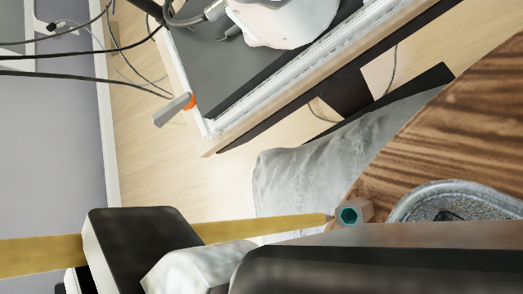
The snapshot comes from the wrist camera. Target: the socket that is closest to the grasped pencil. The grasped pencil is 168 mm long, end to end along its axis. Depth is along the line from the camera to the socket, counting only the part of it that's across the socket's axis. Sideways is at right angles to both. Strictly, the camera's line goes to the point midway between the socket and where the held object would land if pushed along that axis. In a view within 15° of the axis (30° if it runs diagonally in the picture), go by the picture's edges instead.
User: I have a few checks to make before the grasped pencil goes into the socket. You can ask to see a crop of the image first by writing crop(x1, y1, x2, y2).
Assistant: crop(290, 180, 390, 280)
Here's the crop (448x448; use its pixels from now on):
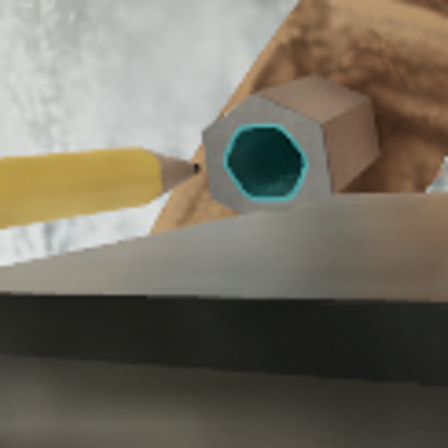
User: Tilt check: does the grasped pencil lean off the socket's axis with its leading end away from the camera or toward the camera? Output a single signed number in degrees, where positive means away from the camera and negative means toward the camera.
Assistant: -7
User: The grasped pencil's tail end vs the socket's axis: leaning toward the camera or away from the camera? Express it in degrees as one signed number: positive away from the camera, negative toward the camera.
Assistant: +7
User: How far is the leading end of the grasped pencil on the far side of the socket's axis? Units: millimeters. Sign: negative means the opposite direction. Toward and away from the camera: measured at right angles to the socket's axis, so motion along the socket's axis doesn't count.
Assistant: +7.9
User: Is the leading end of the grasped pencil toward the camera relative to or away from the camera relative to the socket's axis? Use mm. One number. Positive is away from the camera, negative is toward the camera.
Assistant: +7.9
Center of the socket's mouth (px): (264, 162)
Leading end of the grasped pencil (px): (197, 168)
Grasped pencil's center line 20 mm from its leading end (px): (124, 177)
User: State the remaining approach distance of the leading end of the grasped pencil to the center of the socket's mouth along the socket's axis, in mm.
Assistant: Unclear from nearly end-on: probably 0 to 12 mm. A look from the side would settle it.
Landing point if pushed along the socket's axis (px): (199, 167)
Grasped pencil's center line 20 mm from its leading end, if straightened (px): (152, 189)
